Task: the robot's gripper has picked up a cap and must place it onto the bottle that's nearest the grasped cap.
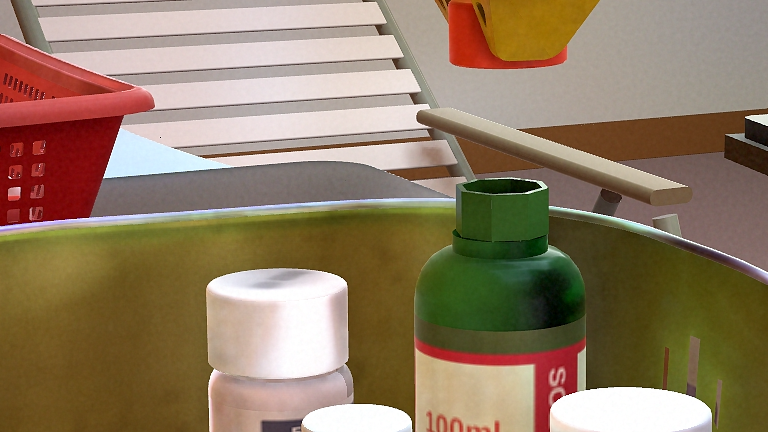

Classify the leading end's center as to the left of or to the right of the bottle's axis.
Right
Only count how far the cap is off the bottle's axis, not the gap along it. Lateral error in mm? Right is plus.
1 mm
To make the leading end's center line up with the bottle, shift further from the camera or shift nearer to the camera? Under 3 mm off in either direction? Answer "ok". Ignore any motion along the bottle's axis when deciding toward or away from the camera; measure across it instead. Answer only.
ok
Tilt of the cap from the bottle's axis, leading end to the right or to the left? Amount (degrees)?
1° right
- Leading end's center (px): (508, 61)
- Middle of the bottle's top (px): (502, 185)
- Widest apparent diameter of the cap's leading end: 118 px
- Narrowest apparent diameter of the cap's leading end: 15 px
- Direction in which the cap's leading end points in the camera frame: [0.02, 0.98, 0.19]
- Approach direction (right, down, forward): [0.01, 0.98, 0.20]
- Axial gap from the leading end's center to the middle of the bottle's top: 29 mm
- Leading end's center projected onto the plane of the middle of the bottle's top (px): (508, 185)
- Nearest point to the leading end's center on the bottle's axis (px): (502, 62)
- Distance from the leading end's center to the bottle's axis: 2 mm
